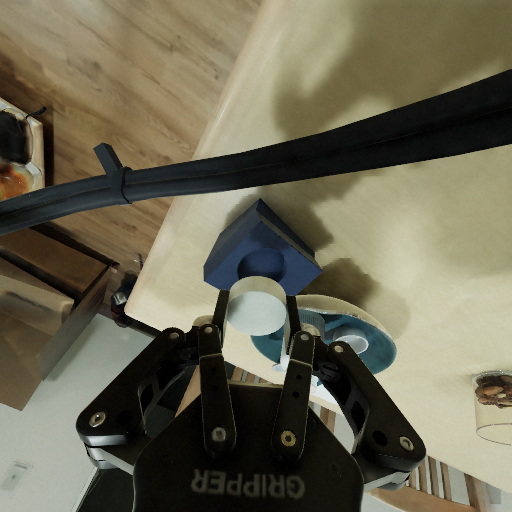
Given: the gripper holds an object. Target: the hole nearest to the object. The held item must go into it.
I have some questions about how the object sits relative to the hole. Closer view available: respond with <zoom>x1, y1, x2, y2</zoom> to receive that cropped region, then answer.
<zoom>180, 210, 320, 350</zoom>
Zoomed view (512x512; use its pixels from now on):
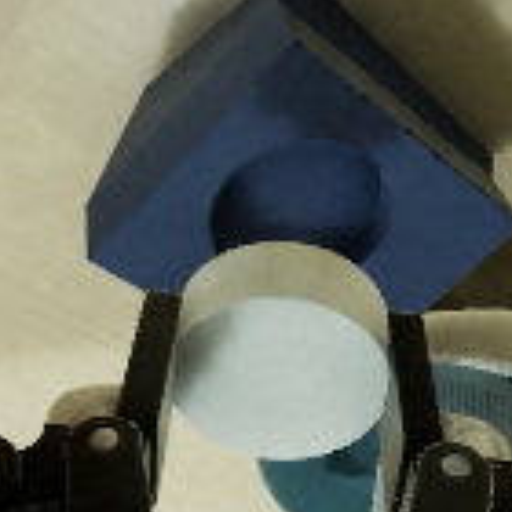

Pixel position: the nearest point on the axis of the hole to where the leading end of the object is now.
(337, 318)

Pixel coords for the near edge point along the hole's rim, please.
(279, 143)

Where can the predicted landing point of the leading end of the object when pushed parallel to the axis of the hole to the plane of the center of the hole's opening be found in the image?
(254, 224)

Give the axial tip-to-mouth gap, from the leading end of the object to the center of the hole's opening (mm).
35.7

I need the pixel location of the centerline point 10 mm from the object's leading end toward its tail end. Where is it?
(280, 359)

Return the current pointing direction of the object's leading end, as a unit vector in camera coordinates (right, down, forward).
[0.04, -0.54, 0.84]

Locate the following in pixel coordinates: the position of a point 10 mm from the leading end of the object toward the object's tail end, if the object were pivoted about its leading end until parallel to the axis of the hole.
(291, 359)

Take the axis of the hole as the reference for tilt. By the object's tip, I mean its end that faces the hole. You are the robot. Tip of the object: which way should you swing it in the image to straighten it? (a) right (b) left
b

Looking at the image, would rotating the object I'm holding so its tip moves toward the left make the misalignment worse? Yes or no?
No

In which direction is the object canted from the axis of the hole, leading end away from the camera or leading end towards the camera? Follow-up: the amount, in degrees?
4° away

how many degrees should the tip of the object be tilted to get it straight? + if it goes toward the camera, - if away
+4°

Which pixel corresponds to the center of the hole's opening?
(302, 219)

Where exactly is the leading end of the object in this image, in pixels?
(281, 325)

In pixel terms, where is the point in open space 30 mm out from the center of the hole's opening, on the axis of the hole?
(330, 300)
